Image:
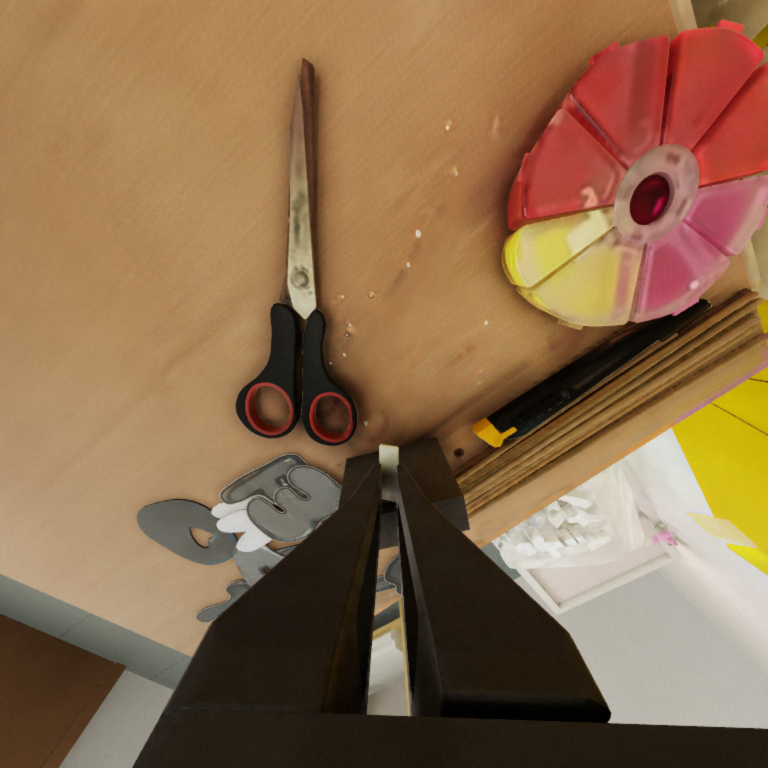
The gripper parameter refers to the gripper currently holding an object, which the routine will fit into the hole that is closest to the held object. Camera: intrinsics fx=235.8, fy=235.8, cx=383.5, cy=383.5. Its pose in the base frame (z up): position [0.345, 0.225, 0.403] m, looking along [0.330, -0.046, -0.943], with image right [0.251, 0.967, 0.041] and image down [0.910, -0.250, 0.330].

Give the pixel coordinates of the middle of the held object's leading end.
(389, 499)

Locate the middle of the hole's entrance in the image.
(389, 504)

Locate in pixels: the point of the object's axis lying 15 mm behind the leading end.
(388, 474)

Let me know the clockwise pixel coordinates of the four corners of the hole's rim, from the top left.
(379, 504), (398, 500), (399, 504), (379, 508)

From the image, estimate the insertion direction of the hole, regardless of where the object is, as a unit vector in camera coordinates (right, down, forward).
[0.25, 0.91, 0.33]

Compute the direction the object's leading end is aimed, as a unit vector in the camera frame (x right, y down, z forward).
[0.02, 0.93, 0.35]

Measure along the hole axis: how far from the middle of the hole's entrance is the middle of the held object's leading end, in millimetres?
3 mm

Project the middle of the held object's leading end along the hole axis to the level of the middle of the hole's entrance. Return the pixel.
(390, 503)

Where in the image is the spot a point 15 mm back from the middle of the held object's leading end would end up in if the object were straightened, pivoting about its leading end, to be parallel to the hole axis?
(381, 474)

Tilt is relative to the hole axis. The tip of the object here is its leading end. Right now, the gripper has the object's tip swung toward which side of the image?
Left

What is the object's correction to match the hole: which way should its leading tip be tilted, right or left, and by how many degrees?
Right, 13 degrees

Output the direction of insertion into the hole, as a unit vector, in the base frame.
[1.00, 0.00, 0.00]

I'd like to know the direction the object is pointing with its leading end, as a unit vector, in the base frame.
[0.97, -0.23, -0.02]

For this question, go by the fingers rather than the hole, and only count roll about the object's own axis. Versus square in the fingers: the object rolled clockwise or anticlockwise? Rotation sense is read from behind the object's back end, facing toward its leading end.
Clockwise

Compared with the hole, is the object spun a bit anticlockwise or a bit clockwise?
clockwise

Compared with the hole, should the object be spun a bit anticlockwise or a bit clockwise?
anticlockwise

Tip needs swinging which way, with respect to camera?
Toward the camera.

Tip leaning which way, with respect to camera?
Away from the camera.

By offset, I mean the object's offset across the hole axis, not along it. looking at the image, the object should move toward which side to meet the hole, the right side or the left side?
the left side

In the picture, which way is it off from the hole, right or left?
right

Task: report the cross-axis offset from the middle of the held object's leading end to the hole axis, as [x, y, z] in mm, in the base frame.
[0.0, -0.8, 0.1]

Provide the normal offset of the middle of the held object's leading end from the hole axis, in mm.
1
